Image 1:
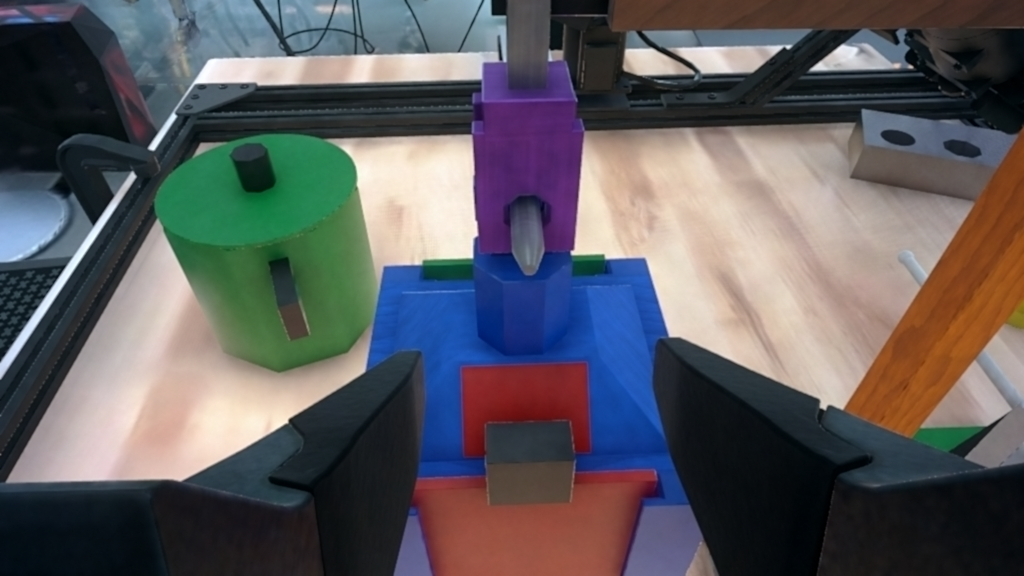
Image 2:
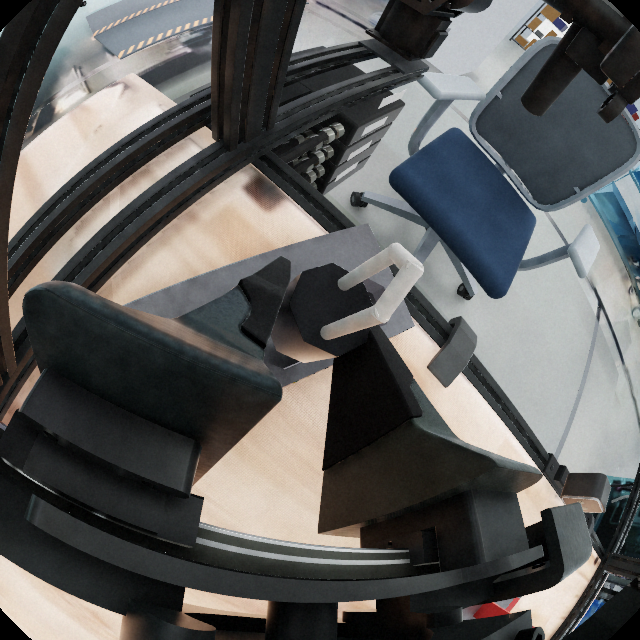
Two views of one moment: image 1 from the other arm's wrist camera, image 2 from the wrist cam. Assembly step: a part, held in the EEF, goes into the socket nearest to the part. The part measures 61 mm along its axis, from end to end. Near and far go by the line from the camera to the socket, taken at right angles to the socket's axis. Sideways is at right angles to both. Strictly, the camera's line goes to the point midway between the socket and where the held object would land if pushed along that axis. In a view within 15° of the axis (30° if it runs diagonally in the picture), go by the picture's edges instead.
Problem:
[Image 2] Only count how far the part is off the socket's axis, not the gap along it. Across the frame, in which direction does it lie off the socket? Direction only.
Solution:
right
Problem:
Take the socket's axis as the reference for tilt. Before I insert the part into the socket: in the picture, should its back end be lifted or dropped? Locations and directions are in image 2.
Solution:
Dropped
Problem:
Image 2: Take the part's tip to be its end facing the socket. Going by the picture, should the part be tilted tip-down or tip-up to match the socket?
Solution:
tip-up
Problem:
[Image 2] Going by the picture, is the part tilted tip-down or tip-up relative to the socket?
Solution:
tip-down
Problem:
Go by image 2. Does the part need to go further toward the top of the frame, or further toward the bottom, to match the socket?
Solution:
Further toward the bottom
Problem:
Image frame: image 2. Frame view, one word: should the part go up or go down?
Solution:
down
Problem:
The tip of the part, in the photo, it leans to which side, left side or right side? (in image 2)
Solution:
left
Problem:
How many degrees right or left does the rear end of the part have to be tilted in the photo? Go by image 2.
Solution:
9° left.
